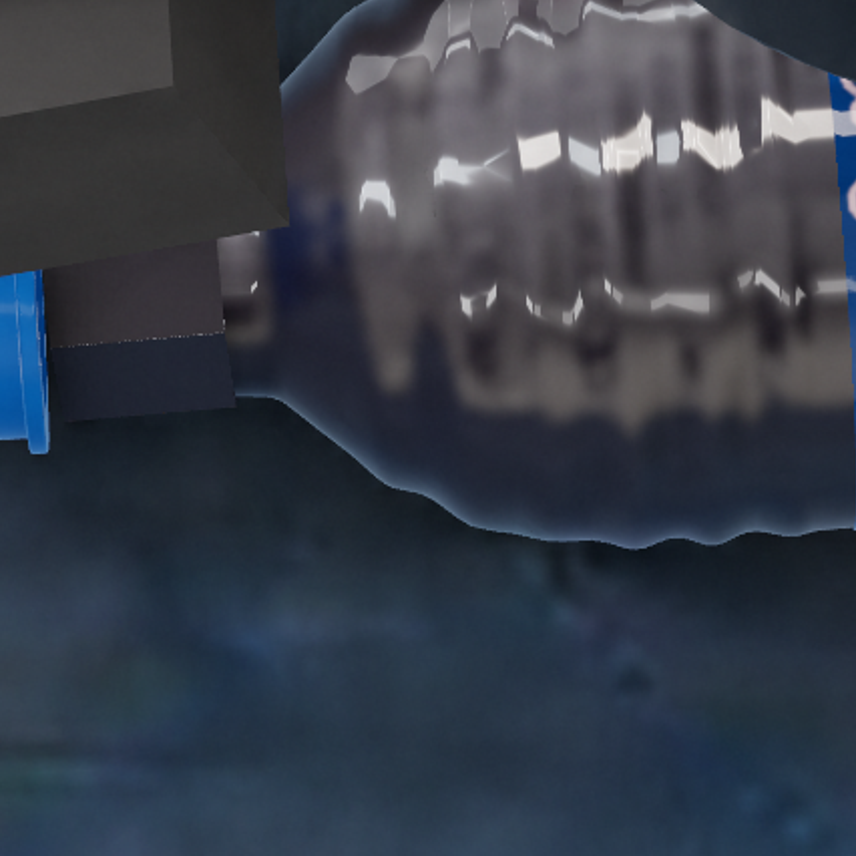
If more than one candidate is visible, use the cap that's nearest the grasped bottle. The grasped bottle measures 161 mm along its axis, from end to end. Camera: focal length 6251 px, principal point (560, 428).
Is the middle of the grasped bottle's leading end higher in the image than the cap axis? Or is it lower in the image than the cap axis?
lower

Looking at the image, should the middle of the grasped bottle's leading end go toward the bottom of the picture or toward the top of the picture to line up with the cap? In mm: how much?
up, 1.0 mm

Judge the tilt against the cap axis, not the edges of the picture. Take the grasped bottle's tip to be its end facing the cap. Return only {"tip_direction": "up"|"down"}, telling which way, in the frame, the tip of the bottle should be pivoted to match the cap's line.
{"tip_direction": "up"}

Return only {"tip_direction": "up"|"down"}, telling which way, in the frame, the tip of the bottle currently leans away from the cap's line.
{"tip_direction": "down"}

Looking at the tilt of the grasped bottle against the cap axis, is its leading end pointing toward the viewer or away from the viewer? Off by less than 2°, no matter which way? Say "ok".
away

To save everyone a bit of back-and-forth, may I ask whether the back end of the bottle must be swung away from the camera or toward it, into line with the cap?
Away
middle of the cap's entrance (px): (37, 263)
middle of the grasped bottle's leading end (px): (54, 274)
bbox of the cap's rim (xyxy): [27, 118, 46, 409]
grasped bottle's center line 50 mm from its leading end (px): (632, 225)
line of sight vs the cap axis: 89°
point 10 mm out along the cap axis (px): (153, 257)
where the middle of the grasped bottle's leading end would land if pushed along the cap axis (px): (38, 275)
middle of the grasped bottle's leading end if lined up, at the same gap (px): (53, 262)
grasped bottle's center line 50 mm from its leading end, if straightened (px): (632, 241)
